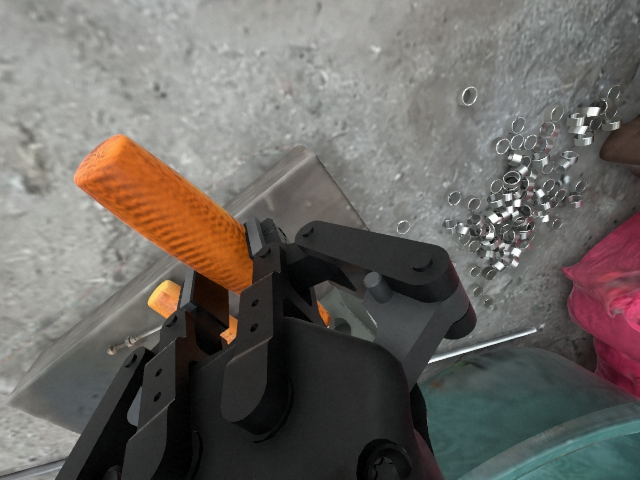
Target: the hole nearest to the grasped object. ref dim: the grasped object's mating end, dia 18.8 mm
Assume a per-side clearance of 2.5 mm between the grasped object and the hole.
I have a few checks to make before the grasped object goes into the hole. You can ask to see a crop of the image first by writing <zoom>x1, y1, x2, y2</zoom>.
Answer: <zoom>270, 270, 370, 370</zoom>
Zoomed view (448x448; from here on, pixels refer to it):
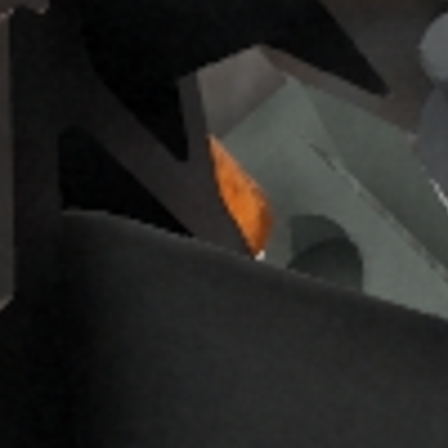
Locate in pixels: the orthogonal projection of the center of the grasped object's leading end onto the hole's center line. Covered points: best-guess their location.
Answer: [290, 277]
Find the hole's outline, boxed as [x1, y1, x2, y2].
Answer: [235, 214, 364, 355]
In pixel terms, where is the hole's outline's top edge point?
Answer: [296, 214]
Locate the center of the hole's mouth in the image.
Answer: [298, 283]
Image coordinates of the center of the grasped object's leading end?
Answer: [248, 247]
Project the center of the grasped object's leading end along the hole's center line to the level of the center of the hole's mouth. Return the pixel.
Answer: [256, 252]
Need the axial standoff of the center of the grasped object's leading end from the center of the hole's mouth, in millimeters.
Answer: 3.2
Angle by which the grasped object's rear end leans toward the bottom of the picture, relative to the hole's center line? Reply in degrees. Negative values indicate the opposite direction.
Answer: -1
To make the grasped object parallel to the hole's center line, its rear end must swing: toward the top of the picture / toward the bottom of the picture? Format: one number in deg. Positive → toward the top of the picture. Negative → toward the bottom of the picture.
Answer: -1
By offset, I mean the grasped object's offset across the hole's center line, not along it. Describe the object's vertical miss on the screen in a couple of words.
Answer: Too far up
